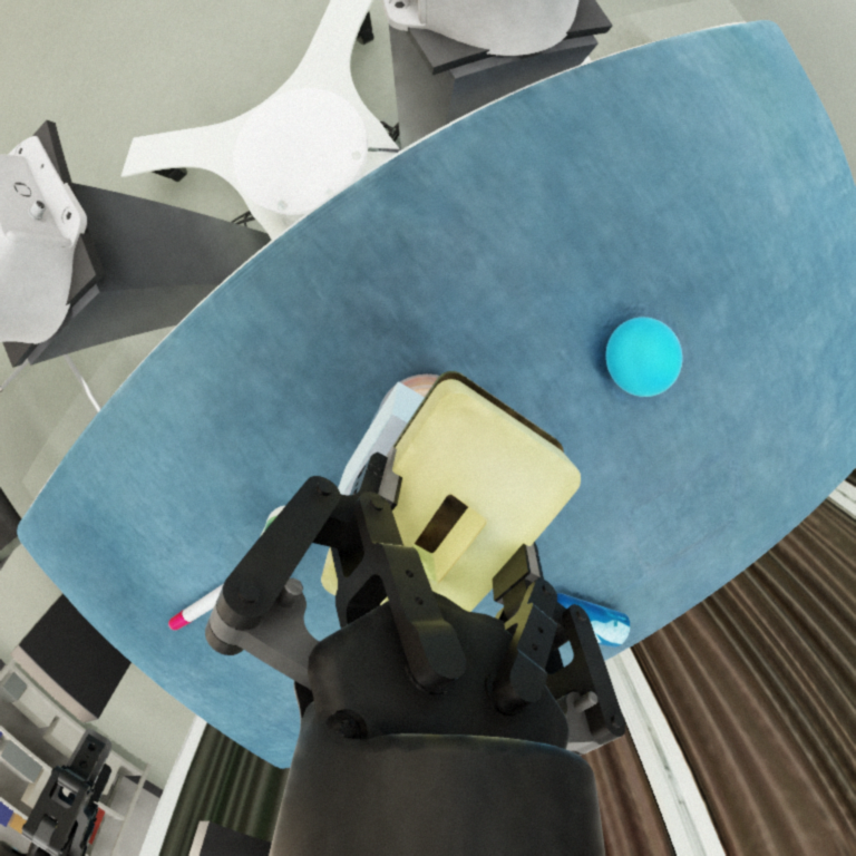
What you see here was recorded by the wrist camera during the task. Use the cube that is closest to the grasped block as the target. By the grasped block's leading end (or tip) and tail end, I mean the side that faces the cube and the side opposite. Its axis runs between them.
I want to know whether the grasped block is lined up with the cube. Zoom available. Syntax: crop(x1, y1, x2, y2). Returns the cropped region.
crop(260, 340, 610, 690)
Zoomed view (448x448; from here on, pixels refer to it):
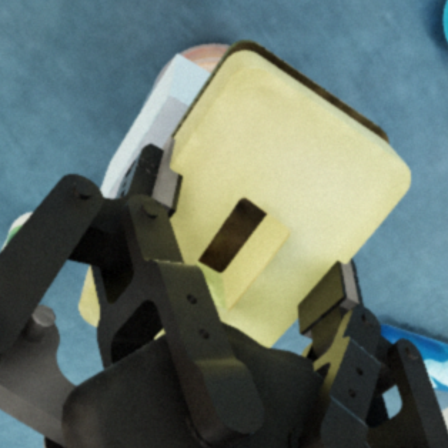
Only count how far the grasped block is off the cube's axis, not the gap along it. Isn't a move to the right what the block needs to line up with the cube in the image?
No
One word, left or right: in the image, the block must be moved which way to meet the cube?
left
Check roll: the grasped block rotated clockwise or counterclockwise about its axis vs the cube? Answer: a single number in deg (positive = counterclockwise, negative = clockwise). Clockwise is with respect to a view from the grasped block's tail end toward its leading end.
-0.7
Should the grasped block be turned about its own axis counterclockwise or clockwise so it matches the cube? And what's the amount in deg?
Counterclockwise, 0.7°
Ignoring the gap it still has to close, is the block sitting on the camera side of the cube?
Yes
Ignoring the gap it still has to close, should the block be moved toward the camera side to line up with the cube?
No
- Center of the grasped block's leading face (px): (233, 204)
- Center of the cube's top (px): (200, 208)
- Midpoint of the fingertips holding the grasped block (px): (245, 209)
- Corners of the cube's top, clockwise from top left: (169, 93), (320, 181), (226, 301), (84, 231)
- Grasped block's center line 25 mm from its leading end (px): (237, 241)
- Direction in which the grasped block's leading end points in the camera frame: [-0.03, -0.33, 0.94]
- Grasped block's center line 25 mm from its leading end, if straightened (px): (237, 241)
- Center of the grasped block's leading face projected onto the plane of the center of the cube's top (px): (230, 184)
